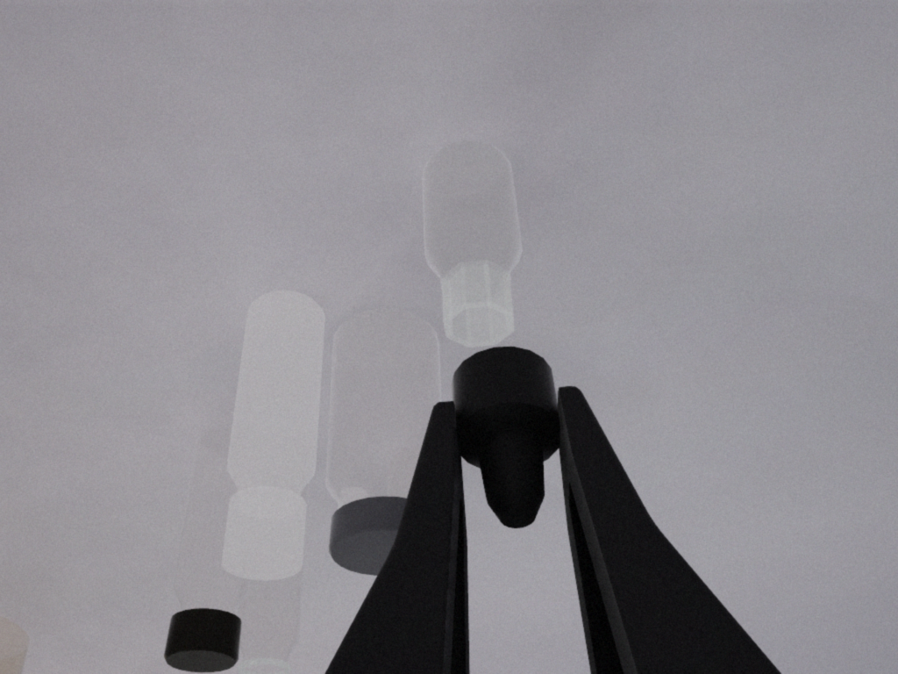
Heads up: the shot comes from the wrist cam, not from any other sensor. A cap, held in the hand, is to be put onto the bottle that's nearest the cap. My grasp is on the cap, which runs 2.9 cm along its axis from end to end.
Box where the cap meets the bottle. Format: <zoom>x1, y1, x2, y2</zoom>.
<zoom>380, 260, 700, 580</zoom>
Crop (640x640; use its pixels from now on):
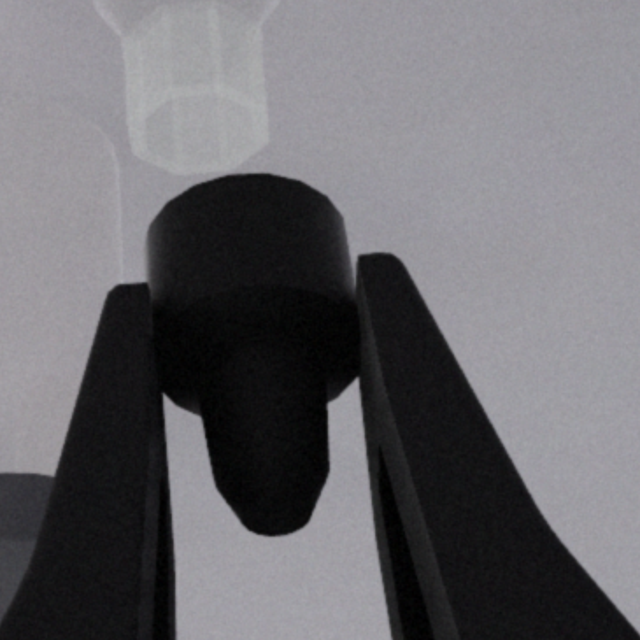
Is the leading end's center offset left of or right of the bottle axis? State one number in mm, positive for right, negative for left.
3.5
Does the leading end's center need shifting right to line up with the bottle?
no
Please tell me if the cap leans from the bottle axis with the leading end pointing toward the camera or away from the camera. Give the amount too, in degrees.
away, 8°
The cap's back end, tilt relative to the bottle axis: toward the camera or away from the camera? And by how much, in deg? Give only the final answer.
toward, 8°
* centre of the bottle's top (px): (197, 131)
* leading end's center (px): (245, 245)
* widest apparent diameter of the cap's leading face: 205 px
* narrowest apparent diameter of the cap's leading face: 138 px
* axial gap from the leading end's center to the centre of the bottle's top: 13.2 mm
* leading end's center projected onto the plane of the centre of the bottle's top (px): (234, 131)
